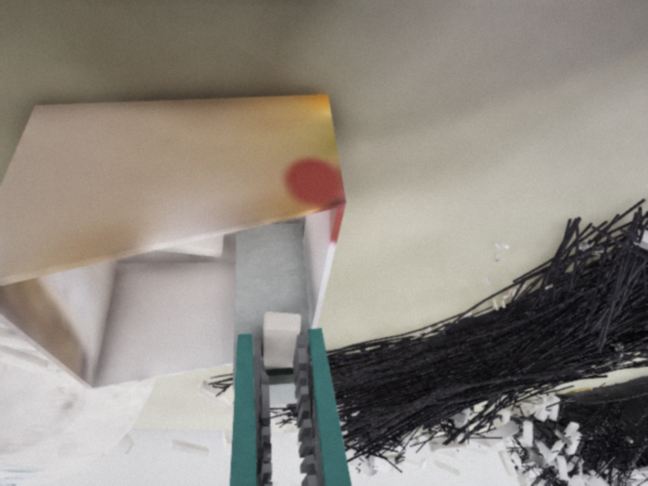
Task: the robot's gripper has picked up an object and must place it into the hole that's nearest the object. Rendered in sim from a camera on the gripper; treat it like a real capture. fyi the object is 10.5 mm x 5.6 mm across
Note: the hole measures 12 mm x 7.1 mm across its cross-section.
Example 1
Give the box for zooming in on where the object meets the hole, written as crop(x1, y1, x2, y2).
crop(200, 290, 310, 400)
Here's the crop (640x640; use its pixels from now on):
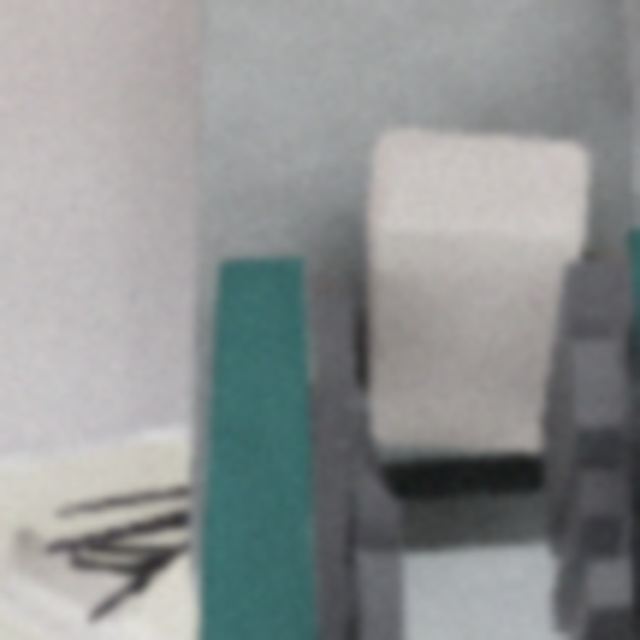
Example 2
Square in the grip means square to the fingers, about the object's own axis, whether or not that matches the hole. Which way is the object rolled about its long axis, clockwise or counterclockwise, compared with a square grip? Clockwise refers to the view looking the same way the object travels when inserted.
clockwise
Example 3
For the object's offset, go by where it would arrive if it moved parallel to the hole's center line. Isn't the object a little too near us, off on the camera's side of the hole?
No
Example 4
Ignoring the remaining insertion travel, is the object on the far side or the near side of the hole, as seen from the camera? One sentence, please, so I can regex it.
It is on the far side.
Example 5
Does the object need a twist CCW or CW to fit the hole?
It needs a 7° twist CCW.
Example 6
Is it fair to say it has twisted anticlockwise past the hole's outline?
No
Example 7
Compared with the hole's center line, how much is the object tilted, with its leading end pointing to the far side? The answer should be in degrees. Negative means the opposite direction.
-1
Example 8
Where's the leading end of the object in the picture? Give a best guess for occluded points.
(464, 406)
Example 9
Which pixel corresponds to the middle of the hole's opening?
(462, 436)
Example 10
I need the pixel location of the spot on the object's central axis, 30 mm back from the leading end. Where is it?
(480, 200)
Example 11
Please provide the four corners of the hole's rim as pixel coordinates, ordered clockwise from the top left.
(359, 385), (560, 372), (567, 488), (361, 503)
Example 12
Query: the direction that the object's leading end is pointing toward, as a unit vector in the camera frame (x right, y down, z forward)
[-0.11, 0.57, 0.82]
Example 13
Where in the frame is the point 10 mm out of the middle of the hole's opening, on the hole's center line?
(464, 380)
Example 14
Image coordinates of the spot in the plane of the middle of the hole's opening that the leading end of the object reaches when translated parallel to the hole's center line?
(464, 410)
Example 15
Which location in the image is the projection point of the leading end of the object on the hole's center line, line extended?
(462, 432)
